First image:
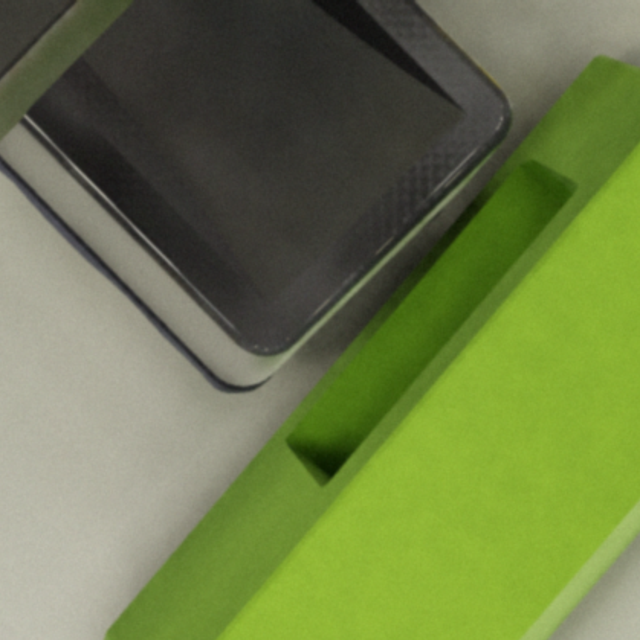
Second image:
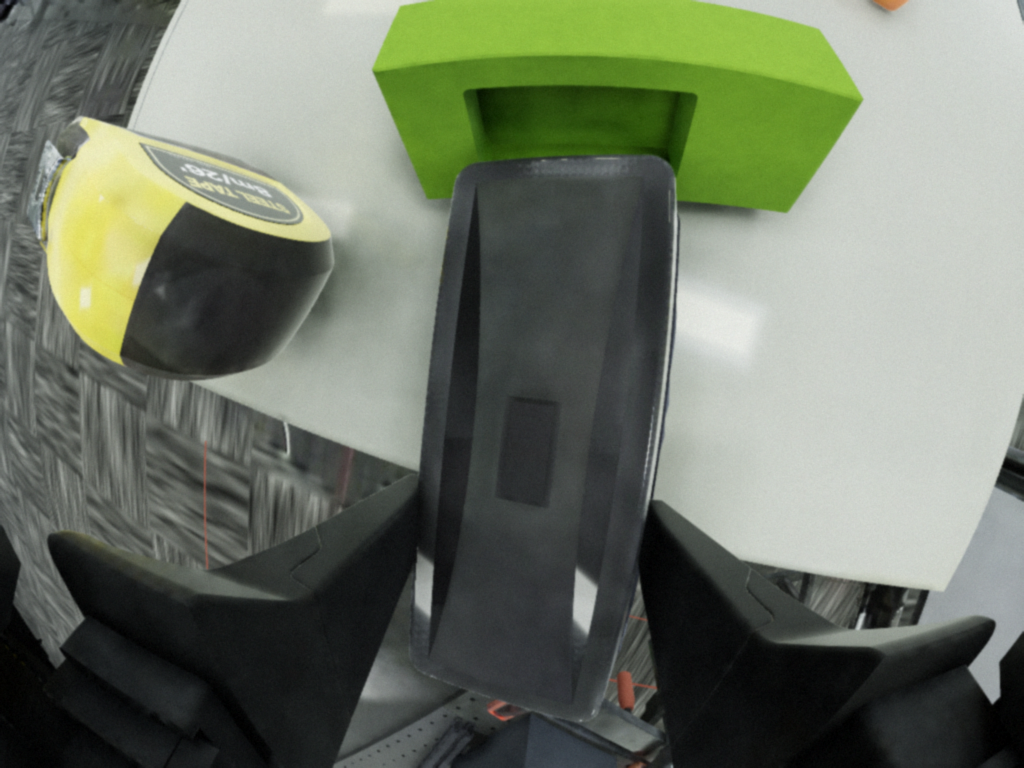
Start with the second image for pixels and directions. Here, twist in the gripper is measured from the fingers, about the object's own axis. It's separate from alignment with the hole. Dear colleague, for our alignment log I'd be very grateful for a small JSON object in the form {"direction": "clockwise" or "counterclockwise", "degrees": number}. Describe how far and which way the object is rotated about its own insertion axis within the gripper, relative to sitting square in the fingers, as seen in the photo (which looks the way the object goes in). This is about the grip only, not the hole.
{"direction": "counterclockwise", "degrees": 19}
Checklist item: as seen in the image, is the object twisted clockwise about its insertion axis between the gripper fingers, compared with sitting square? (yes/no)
No
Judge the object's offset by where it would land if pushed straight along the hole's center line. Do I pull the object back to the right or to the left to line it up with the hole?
right
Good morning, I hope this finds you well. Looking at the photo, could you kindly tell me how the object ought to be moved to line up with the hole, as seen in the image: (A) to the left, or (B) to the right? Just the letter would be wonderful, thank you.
B
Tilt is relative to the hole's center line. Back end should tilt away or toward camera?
toward
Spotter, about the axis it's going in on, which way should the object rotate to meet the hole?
Clockwise
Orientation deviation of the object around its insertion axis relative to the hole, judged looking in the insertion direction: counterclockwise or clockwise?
counterclockwise
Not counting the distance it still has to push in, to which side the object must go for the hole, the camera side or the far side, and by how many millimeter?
To the camera side, 8.9 mm.
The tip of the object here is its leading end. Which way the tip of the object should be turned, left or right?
It should be turned to the left.
